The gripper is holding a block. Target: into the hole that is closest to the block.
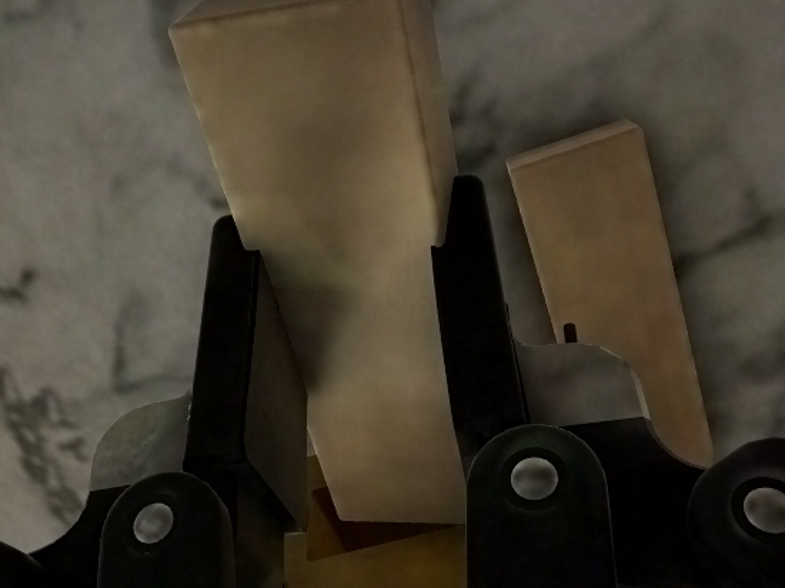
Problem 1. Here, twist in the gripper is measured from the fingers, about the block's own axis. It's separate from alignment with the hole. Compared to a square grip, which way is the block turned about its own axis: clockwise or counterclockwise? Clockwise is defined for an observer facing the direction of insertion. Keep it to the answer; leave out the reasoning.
Clockwise
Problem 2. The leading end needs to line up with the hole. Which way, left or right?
Left
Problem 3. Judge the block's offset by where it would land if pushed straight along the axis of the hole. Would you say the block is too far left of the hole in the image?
No
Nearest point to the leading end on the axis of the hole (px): (375, 495)
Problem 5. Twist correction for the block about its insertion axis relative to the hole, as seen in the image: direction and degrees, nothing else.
counterclockwise 13°
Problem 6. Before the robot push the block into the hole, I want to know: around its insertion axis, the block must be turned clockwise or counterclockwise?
Counterclockwise
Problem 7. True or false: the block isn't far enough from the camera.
True
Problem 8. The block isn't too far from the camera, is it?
No, it isn't.
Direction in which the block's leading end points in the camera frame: [0.20, 0.77, 0.60]
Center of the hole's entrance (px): (381, 506)
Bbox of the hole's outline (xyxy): [305, 453, 461, 562]
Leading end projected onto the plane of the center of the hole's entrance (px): (428, 501)
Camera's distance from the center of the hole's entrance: 13.8 cm
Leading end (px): (423, 489)
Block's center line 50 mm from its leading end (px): (351, 207)
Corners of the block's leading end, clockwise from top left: (360, 457), (505, 457), (495, 527), (338, 523)
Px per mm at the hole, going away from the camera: 4.3
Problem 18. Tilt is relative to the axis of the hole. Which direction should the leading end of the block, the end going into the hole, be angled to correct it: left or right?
right
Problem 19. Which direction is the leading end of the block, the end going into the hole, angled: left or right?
left
